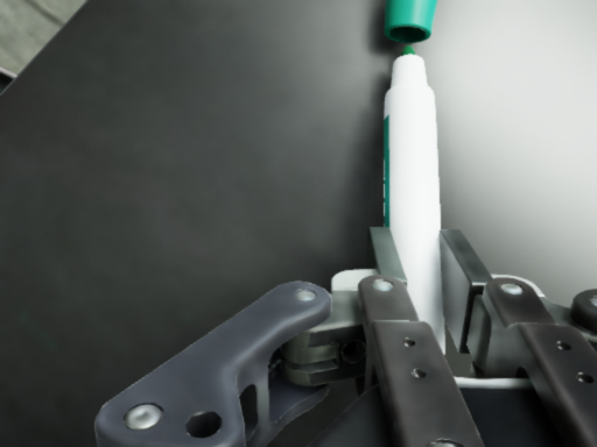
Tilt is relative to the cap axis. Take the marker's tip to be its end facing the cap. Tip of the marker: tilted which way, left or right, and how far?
7° to the left
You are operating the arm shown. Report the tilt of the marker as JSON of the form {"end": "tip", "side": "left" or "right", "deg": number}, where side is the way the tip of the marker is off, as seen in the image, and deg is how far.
{"end": "tip", "side": "left", "deg": 7}
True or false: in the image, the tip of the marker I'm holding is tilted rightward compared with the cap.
False
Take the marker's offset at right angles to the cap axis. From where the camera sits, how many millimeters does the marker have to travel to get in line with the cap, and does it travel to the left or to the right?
0.9 mm, to the left
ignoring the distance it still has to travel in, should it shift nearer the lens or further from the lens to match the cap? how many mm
nearer the lens, 5.1 mm
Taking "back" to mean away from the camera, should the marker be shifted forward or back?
forward
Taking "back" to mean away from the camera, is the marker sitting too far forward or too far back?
too far back
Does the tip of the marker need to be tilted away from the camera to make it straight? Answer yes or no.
no
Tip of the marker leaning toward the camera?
No
